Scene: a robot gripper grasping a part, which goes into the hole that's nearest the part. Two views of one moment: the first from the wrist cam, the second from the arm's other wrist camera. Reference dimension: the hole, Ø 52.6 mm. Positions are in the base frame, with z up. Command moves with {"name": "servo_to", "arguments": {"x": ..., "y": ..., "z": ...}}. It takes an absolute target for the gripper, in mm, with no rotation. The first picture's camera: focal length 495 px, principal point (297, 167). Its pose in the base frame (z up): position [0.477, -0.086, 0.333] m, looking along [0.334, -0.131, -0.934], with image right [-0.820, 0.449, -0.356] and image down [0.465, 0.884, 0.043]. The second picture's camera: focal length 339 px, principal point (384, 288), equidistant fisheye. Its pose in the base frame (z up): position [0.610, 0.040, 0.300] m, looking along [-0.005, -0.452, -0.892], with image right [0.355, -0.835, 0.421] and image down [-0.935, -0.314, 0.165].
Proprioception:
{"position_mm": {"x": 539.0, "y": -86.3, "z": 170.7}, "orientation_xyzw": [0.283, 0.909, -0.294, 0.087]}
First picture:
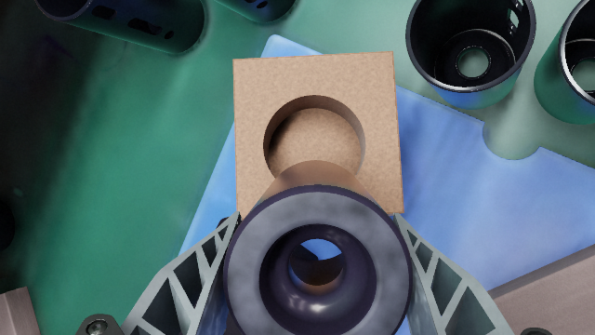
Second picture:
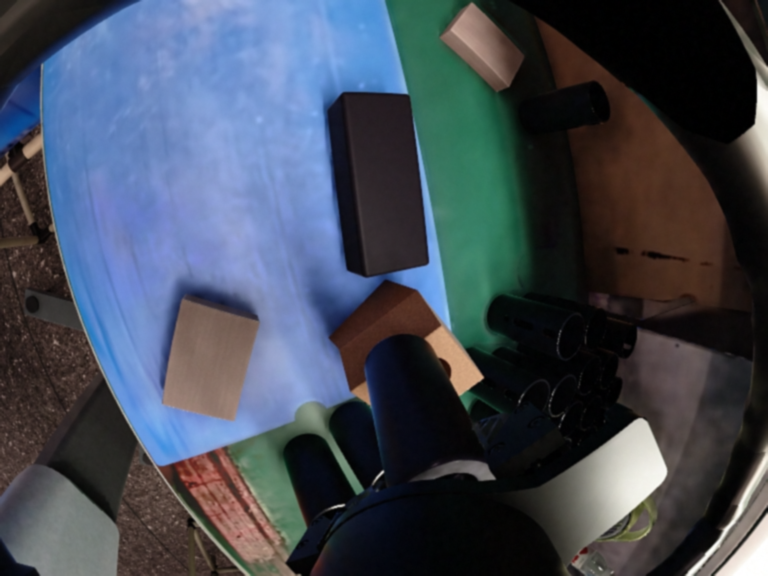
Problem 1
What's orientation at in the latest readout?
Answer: [0.283, 0.909, -0.294, 0.087]
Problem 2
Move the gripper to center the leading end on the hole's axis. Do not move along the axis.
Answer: {"name": "servo_to", "arguments": {"x": 524.9, "y": -117.6, "z": 165.2}}
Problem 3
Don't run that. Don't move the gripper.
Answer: {"name": "servo_to", "arguments": {"x": 539.0, "y": -86.3, "z": 170.7}}
